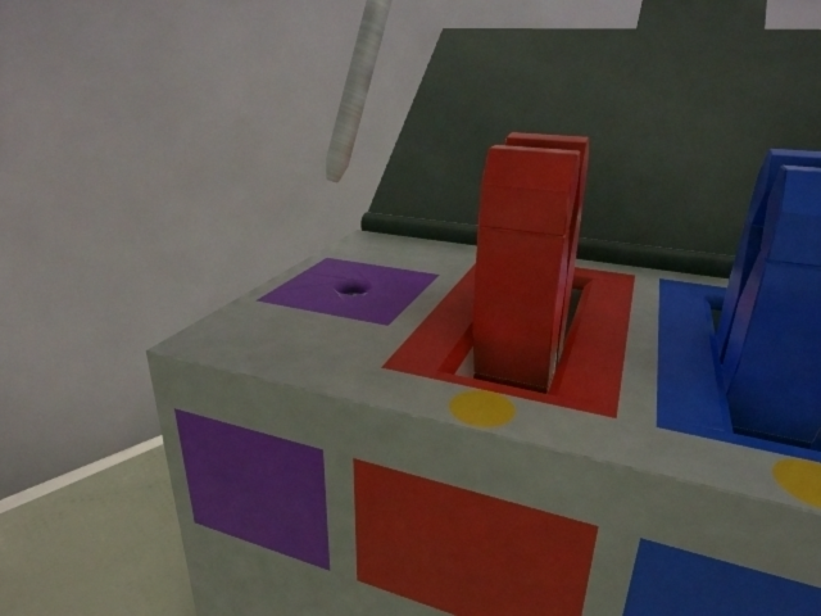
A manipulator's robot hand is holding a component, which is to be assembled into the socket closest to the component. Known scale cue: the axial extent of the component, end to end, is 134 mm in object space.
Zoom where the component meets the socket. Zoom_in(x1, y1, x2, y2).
zoom_in(100, 0, 540, 440)
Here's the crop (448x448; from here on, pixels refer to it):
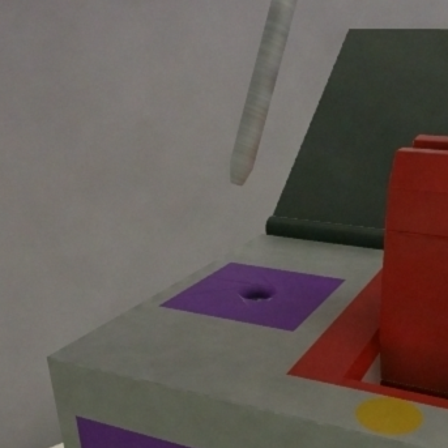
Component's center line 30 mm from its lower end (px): [274, 38]
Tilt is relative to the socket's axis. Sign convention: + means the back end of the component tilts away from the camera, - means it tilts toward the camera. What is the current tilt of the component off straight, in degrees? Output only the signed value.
+11
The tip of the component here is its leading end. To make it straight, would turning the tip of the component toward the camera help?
No
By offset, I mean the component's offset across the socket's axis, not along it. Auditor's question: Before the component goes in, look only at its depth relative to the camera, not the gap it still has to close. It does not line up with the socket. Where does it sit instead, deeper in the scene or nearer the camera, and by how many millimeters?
Nearer the camera, 9 mm
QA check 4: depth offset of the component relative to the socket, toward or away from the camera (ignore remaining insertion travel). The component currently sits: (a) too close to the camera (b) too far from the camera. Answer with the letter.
a
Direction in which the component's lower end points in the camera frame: [-0.28, 0.94, 0.18]
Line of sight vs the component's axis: 89 degrees
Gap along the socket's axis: 28 mm
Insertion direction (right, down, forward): [-0.01, 0.91, 0.41]
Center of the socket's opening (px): [257, 292]
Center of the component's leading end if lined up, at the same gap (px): [254, 176]
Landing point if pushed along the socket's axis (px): [241, 307]
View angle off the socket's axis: 68 degrees
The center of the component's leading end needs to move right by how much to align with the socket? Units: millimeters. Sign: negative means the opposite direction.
4
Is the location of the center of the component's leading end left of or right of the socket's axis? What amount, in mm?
Left, 4 mm
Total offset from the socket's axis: 10 mm
